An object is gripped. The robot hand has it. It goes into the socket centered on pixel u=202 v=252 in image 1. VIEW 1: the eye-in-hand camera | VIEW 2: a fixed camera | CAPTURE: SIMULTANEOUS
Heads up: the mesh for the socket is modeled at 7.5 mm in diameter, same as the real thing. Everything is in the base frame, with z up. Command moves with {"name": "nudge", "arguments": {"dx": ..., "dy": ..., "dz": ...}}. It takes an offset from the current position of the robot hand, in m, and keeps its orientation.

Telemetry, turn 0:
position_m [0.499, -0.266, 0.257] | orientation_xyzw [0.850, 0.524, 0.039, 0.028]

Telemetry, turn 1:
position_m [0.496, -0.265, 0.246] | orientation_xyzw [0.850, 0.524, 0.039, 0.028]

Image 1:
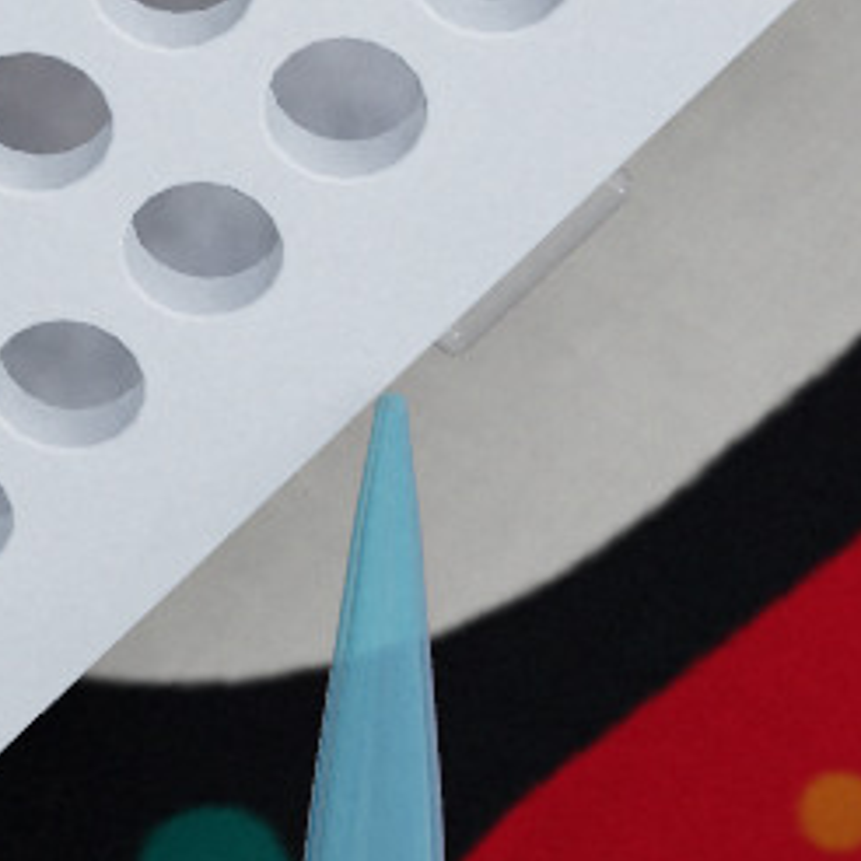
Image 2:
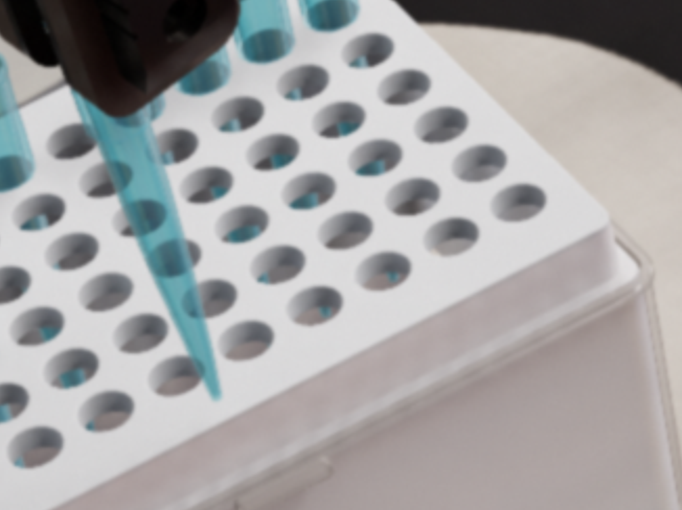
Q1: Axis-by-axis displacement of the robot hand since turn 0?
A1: [-0.003, 0.001, -0.011]
